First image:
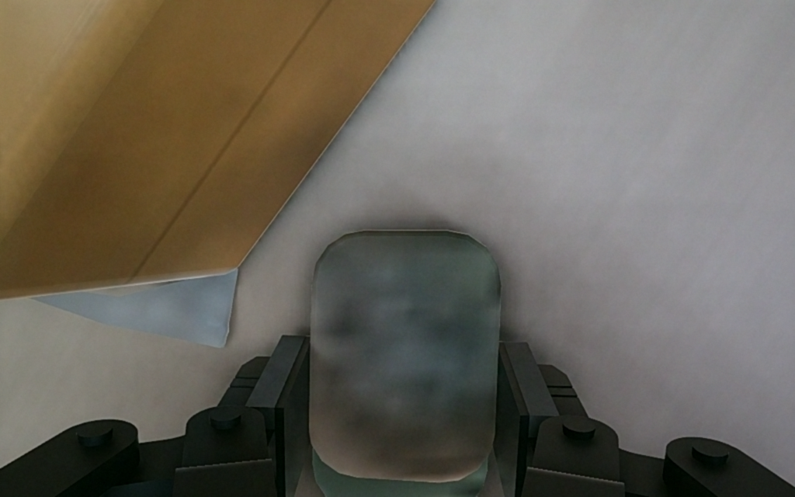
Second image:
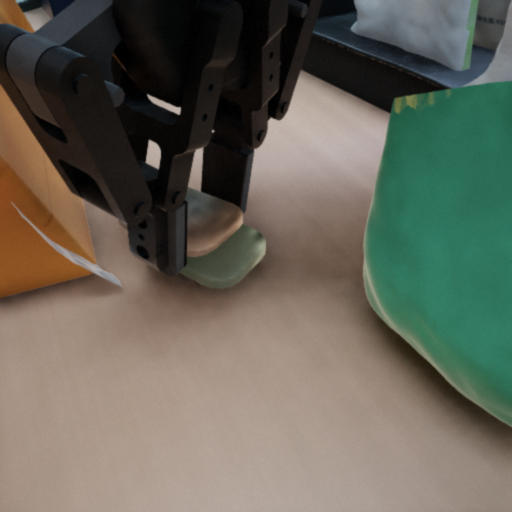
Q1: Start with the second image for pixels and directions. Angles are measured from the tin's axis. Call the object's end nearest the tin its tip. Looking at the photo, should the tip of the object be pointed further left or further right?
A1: It should be pointed further left.
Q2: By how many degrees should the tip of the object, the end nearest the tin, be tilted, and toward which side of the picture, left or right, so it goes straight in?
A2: 3° to the left
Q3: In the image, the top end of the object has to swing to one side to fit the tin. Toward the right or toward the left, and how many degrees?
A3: Toward the right, 3°
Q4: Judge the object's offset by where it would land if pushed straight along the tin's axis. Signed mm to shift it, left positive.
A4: -9.8 mm
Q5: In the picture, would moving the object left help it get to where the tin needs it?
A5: No
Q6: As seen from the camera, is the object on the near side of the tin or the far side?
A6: far
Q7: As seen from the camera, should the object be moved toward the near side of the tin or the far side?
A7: near
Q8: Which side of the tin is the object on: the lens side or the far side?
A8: the far side
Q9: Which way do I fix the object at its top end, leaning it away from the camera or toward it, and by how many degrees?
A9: Toward the camera, 2°
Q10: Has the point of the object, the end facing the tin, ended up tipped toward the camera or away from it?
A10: Toward the camera
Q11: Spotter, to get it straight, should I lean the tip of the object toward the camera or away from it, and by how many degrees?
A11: Away from the camera, 2°
